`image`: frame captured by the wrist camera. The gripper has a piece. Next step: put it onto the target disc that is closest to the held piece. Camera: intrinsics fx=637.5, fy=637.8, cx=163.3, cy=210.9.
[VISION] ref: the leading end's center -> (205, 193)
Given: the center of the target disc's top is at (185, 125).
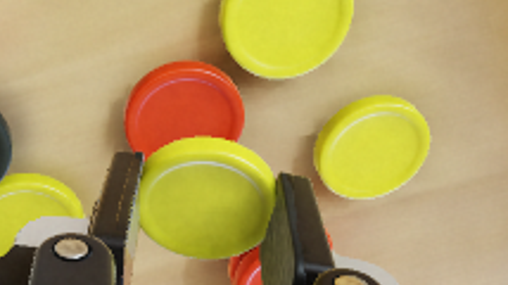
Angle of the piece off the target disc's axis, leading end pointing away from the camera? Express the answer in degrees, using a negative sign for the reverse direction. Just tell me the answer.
-2
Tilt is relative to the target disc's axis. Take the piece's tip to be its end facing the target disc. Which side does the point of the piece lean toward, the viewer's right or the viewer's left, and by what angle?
The viewer's right, 12°
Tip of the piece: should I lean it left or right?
Left.
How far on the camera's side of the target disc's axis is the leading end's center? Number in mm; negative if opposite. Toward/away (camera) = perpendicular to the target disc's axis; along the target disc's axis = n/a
0.1
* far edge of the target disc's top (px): (197, 174)
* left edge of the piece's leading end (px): (136, 201)
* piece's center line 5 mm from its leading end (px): (204, 208)
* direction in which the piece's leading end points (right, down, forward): [0.10, -0.67, 0.74]
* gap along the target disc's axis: 31.2 mm
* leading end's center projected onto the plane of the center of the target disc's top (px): (188, 124)
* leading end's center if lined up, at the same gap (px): (202, 194)
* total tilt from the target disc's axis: 12°
